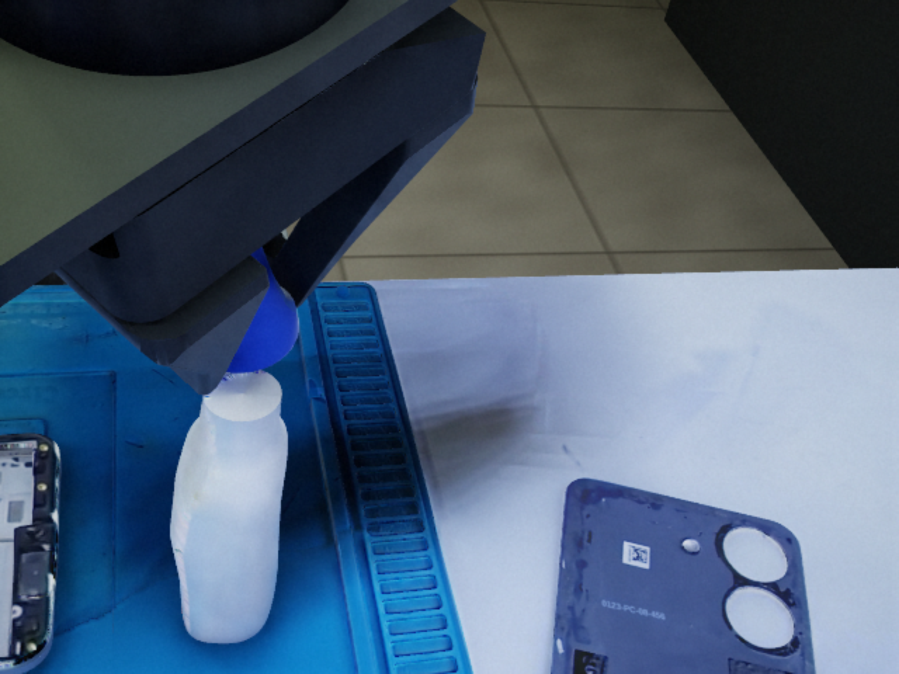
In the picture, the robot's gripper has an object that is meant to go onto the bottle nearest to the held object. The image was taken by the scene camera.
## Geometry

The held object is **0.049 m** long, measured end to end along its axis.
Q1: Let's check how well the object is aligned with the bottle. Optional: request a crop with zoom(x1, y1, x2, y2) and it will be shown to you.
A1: zoom(140, 220, 370, 450)
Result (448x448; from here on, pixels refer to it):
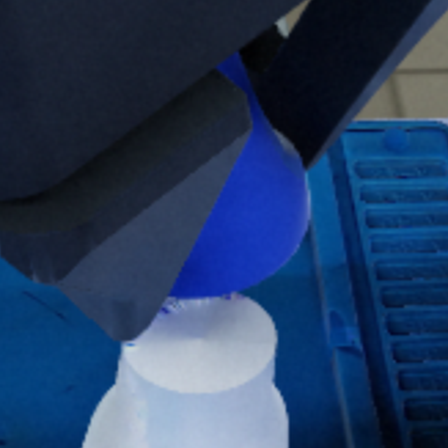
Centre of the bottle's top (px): (200, 339)
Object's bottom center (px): (209, 223)
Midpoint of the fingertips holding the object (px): (182, 215)
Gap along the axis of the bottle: 18.5 mm
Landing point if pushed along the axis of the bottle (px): (205, 339)
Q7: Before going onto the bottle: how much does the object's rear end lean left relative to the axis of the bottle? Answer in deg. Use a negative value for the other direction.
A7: 10
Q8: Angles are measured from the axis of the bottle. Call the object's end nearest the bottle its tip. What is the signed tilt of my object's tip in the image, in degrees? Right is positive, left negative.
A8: 10°
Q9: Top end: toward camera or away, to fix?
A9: away
